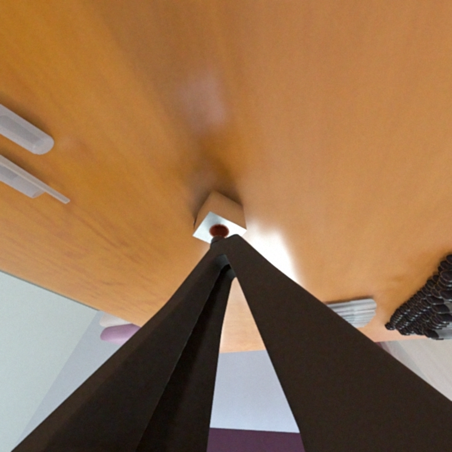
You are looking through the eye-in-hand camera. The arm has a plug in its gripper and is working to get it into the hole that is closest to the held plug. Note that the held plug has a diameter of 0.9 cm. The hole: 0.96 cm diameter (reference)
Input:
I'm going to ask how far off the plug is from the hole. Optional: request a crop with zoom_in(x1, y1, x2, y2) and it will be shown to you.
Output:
zoom_in(170, 180, 270, 280)
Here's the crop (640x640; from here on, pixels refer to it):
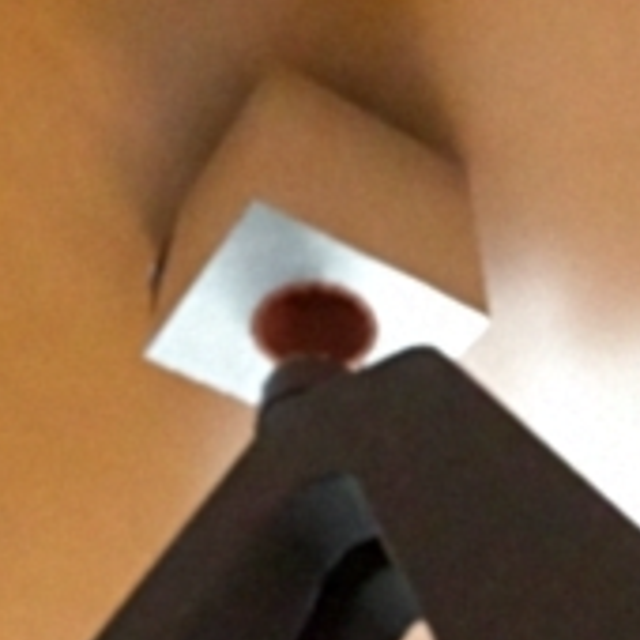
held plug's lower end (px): x=312, y=391

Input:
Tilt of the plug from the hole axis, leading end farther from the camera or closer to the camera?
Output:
farther

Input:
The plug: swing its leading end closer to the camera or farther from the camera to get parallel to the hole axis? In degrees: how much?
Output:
closer, 9.8°
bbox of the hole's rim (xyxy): [259, 288, 370, 370]

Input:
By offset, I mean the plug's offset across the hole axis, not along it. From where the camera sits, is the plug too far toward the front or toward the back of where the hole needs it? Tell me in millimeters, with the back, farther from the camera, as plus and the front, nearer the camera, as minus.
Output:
+4.0 mm

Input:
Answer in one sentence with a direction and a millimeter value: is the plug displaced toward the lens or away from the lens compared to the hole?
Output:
It is displaced 4.0 mm away from the lens.
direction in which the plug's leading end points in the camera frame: [0.00, -0.51, 0.86]
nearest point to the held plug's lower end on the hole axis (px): x=313, y=357
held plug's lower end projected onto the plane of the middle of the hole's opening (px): x=313, y=363
